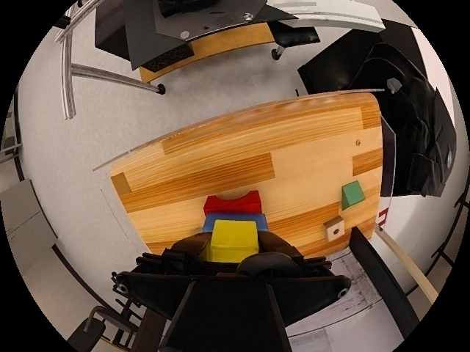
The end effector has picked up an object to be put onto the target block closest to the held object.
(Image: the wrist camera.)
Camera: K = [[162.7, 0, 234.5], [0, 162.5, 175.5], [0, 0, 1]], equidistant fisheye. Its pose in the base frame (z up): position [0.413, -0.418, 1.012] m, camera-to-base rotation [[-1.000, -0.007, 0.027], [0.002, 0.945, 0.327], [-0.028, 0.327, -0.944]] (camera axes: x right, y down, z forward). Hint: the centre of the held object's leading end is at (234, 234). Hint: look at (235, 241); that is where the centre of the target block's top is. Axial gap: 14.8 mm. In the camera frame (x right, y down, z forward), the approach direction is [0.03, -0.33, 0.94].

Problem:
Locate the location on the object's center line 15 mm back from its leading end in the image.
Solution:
(234, 247)
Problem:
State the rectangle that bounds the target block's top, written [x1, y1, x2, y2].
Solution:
[202, 228, 269, 251]
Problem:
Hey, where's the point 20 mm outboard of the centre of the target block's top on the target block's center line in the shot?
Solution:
(234, 256)
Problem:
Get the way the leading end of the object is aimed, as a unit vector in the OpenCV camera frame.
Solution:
[0.02, -0.33, 0.94]
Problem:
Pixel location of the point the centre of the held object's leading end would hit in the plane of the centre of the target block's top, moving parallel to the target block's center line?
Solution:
(235, 223)
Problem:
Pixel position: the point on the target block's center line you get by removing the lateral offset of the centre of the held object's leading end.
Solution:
(234, 252)
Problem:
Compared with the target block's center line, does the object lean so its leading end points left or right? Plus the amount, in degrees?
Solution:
0 degrees
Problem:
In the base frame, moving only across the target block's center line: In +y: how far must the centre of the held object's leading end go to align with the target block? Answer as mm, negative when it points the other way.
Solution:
21
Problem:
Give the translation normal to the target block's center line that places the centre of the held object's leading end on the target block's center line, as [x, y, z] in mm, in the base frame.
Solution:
[0.0, 20.7, 0.0]
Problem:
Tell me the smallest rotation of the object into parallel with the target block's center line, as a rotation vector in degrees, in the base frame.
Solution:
[0, 0, 0]
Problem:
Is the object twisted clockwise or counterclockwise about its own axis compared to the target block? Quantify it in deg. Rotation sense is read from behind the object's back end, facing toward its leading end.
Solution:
2 degrees clockwise
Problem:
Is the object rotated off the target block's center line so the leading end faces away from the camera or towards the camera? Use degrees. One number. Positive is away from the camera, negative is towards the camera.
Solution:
0
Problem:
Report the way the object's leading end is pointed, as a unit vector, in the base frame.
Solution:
[0.01, -0.01, -1.00]
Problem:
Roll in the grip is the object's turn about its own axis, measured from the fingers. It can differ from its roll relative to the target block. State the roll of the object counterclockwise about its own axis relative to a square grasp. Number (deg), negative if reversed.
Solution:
-2
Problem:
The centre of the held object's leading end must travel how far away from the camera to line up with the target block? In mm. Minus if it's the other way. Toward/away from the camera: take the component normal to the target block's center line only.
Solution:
21
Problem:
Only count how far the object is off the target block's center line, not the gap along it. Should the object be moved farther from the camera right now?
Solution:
Yes
